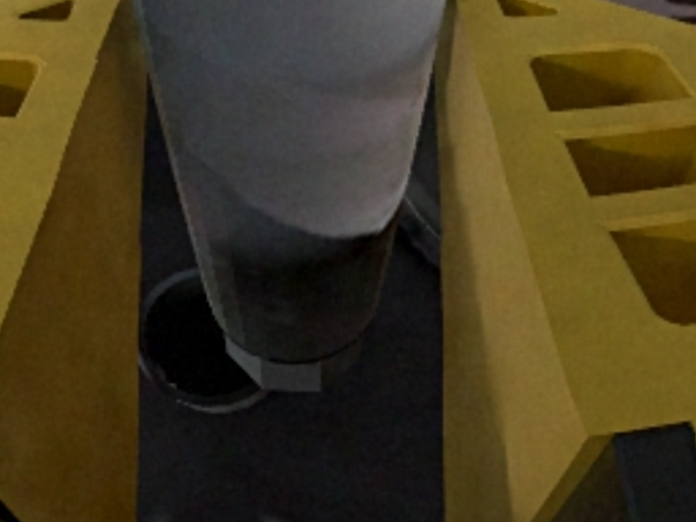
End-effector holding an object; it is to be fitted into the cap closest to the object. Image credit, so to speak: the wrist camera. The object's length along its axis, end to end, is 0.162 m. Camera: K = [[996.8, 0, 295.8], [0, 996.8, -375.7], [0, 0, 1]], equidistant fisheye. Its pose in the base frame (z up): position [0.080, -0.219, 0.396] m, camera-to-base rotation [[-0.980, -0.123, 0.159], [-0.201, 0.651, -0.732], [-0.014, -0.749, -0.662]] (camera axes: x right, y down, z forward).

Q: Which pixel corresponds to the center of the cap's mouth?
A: [208, 335]
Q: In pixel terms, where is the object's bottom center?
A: [295, 333]
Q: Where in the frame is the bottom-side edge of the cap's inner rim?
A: [206, 396]
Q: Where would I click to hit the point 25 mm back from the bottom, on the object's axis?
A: [293, 267]
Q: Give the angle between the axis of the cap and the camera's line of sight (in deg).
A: 9.3
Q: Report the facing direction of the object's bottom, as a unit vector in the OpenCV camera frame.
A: [0.01, 0.89, 0.46]
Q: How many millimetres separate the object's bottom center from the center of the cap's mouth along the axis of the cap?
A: Can't tell exactly when looking along the axis: probably 14 to 33 mm. A side view would help.
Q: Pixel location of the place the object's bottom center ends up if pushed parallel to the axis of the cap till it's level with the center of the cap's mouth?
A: [296, 348]
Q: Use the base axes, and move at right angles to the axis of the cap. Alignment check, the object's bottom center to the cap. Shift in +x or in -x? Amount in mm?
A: 14.8 mm +x
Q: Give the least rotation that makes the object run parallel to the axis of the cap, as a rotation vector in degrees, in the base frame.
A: [-14, -2, 0]
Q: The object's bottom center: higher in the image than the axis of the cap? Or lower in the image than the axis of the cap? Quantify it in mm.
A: 2.0 mm lower
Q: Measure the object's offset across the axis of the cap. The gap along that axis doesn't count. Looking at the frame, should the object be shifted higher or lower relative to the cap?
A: Higher
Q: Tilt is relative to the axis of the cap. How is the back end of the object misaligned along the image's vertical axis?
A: Tilted up
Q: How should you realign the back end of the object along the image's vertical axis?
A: Tilt it down
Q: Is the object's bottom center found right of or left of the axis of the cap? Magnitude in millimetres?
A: 14.7 mm right
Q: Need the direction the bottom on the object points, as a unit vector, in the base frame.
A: [-0.04, 0.24, -0.97]
